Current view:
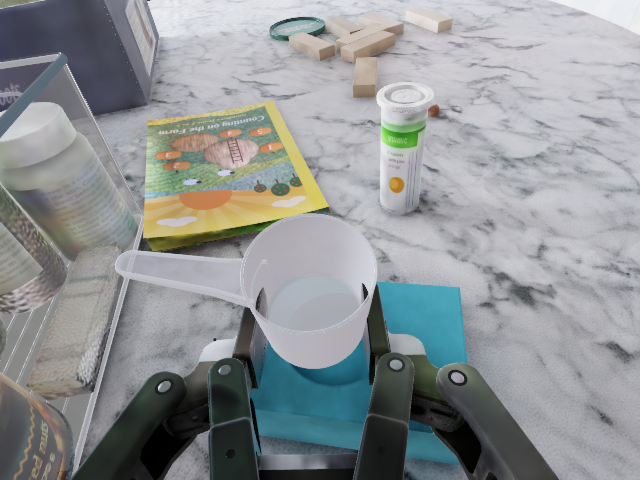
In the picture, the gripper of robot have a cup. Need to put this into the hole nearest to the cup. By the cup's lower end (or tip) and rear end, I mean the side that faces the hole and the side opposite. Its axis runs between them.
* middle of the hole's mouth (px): [335, 335]
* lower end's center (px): [315, 318]
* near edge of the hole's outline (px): [343, 385]
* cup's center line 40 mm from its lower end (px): [309, 278]
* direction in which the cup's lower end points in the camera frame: [0.04, 0.53, 0.85]
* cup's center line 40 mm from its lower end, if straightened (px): [304, 257]
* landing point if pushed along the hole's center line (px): [318, 337]

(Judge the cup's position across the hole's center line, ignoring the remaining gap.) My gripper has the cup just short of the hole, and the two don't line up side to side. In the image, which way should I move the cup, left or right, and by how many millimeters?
Right, 8.0 mm

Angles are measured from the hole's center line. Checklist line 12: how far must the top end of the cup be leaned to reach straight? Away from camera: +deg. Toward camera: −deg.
13.3°

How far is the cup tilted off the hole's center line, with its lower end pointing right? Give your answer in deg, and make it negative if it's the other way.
-1.3
